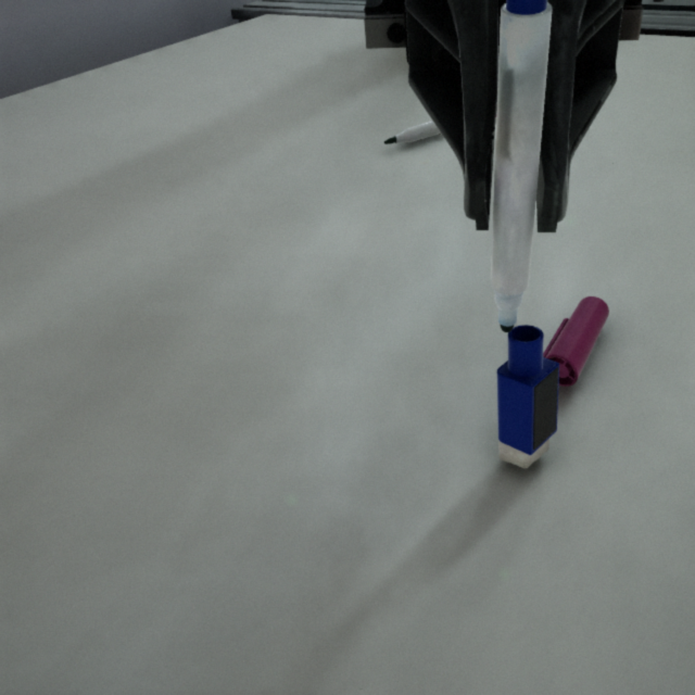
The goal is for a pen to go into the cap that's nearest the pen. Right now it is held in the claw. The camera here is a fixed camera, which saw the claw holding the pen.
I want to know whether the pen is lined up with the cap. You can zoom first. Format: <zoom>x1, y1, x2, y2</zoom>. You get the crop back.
<zoom>430, 250, 560, 380</zoom>
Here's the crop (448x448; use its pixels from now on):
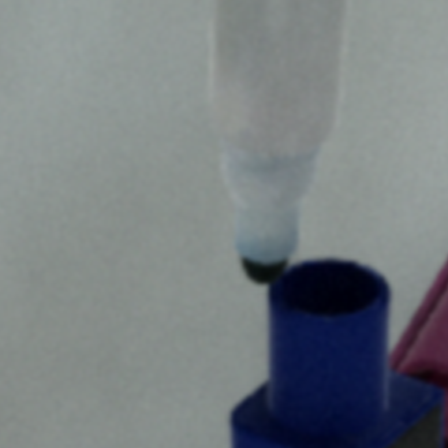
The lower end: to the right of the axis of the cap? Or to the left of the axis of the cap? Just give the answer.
left
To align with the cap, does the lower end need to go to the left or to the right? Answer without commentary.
right
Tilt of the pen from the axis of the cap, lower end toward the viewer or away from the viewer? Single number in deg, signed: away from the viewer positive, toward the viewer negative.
10
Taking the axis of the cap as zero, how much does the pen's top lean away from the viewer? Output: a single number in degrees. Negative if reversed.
-10
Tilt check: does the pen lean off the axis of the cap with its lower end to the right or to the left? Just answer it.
left
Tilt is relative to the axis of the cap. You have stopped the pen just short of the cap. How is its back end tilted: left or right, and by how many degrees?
Right, 3°
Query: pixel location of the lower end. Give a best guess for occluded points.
[263, 279]
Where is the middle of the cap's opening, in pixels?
[328, 288]
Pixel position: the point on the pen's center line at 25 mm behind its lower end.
[280, 9]
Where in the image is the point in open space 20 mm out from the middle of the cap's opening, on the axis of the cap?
[330, 49]
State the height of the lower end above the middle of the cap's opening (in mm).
0.7 mm
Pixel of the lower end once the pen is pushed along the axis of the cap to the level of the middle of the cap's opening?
[263, 286]
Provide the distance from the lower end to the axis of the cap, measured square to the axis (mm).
4.8 mm
